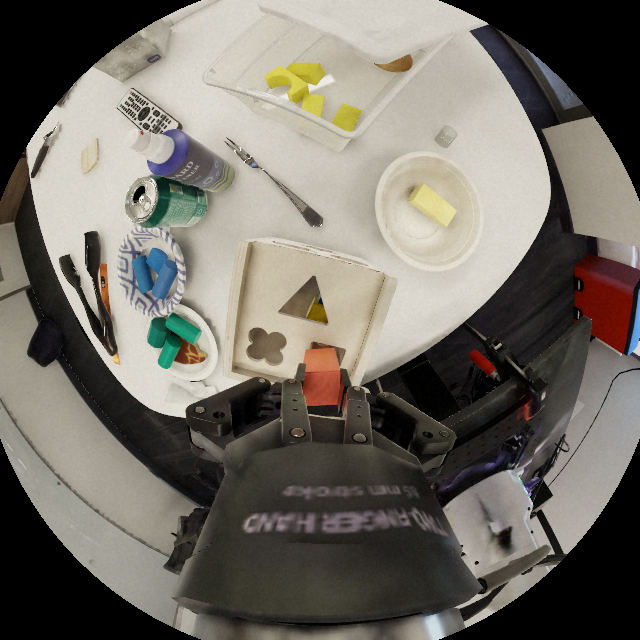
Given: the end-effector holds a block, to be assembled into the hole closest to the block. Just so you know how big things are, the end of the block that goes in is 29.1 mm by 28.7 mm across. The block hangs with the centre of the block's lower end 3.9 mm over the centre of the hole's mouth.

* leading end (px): (321, 362)
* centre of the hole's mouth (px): (324, 360)
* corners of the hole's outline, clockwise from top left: (311, 341), (346, 349), (336, 377), (303, 370)
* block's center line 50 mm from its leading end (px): (321, 383)
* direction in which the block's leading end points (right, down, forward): [-0.01, -0.16, 0.99]
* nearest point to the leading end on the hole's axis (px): (324, 362)
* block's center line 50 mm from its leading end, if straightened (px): (320, 394)
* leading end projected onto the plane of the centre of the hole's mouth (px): (321, 360)

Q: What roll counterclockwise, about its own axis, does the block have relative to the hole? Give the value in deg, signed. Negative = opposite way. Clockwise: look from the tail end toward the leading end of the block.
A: 18

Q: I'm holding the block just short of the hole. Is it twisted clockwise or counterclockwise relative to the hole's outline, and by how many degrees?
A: Counterclockwise, 18 degrees.

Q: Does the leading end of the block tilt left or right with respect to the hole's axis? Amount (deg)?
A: left, 1°

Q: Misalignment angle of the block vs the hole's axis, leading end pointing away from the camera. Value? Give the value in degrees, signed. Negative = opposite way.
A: 11

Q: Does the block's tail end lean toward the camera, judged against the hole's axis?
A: yes

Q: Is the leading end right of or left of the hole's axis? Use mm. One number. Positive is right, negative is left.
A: -4

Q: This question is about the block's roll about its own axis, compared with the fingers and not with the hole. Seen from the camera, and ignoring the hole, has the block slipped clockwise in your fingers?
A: No
